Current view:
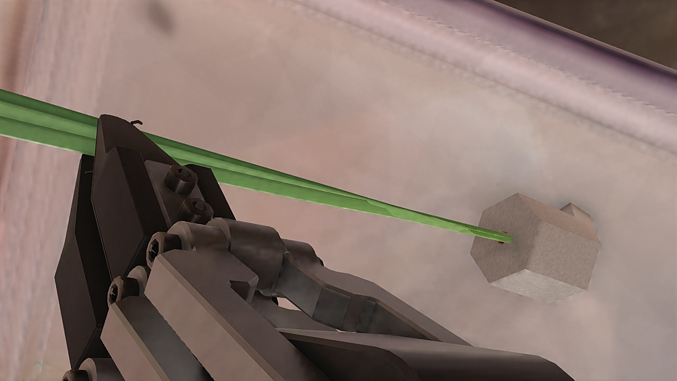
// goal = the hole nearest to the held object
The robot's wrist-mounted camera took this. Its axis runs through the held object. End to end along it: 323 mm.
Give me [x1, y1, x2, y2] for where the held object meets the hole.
[460, 190, 560, 290]
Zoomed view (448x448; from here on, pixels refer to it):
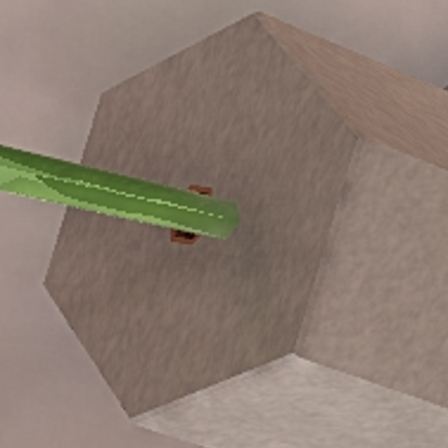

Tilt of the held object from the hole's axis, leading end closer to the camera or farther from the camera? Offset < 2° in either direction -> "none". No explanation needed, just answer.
farther

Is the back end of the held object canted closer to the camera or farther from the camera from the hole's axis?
closer

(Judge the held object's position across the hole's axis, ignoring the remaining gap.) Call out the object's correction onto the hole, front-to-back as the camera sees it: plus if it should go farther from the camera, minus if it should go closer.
+6.6 mm

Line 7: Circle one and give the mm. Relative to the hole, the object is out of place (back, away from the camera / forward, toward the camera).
Forward, toward the camera, 6.6 mm
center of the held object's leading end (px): (228, 221)
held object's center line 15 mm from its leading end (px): (122, 194)
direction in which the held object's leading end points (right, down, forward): [0.77, 0.20, 0.61]
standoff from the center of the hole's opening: 1.8 mm
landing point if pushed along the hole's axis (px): (242, 226)
